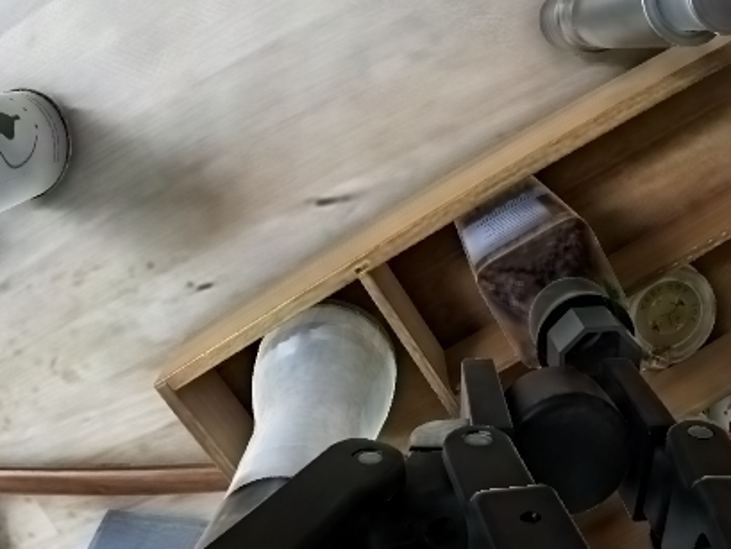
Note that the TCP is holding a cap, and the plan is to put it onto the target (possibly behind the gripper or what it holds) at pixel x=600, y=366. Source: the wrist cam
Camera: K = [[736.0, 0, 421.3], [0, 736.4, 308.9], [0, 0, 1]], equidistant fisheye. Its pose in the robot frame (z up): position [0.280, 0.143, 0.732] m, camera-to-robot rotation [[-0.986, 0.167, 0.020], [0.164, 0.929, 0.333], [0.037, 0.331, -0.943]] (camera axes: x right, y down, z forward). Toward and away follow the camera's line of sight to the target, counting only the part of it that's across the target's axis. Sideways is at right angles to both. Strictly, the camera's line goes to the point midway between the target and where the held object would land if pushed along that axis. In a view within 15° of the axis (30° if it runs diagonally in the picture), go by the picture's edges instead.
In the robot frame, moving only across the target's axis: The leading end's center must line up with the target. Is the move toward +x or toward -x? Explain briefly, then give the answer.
Move to the right ≈ 16.0 mm, along [-0.94, -0.34, 0.00]
Move further from the camera ≈ 2.0 mm, along [-0.34, 0.94, 0.00]
x: 16.0 × -0.94 + 2.0 × -0.34 = -15.7 mm
Answer: -x
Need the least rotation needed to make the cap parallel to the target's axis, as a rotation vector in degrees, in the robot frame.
[-5, 0, 0]
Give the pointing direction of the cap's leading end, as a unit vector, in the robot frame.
[0.01, 0.09, -1.00]
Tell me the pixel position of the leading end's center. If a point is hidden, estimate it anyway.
(552, 423)
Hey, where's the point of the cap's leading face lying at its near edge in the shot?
(524, 374)
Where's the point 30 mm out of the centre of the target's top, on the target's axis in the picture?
(637, 425)
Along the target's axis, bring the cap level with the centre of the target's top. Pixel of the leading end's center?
(538, 391)
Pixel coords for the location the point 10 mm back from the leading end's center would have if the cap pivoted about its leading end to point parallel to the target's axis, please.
(561, 446)
